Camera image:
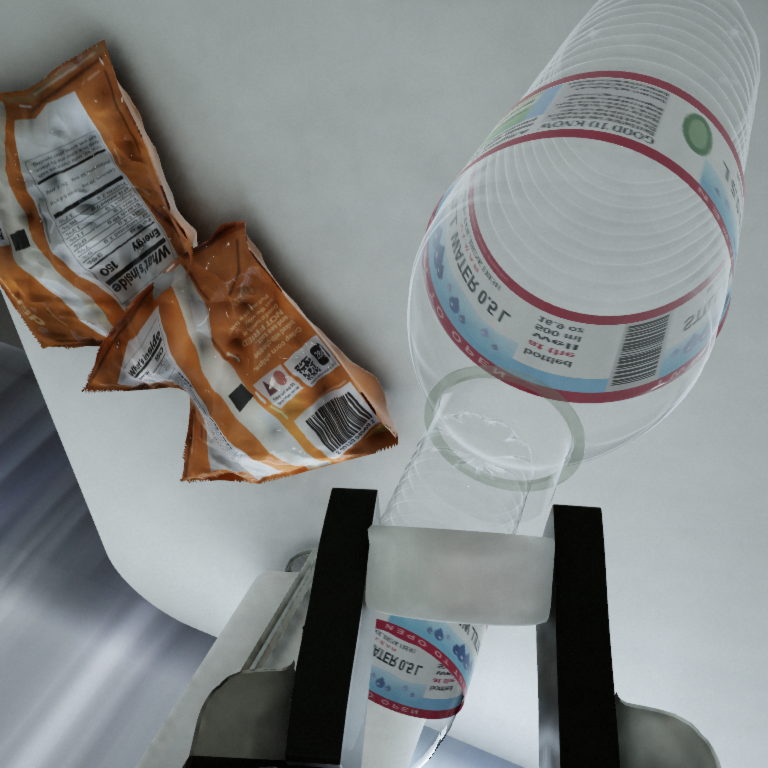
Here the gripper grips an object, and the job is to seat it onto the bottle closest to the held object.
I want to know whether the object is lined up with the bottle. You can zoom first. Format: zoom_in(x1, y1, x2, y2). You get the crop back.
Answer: zoom_in(290, 290, 620, 620)
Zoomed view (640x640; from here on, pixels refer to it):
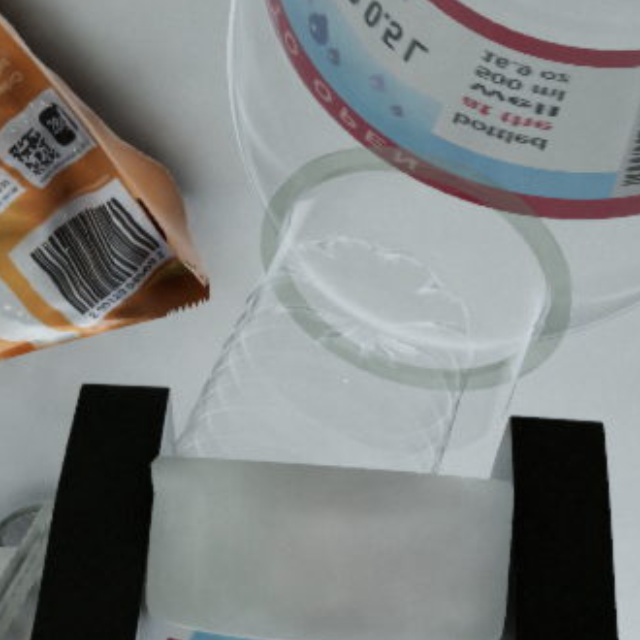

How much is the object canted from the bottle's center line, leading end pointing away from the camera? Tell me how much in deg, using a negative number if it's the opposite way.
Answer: -35

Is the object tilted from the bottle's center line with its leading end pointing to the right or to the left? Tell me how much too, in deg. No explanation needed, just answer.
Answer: 19 degrees left

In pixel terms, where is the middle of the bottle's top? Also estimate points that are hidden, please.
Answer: (376, 359)

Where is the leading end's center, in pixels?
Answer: (329, 470)

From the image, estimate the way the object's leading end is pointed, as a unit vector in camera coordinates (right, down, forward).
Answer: [0.07, -0.97, 0.21]

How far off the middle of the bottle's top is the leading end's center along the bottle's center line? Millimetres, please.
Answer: 12.1 mm

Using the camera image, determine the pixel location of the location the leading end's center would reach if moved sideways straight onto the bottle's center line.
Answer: (331, 470)

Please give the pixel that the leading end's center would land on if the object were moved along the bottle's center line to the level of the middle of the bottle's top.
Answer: (374, 359)
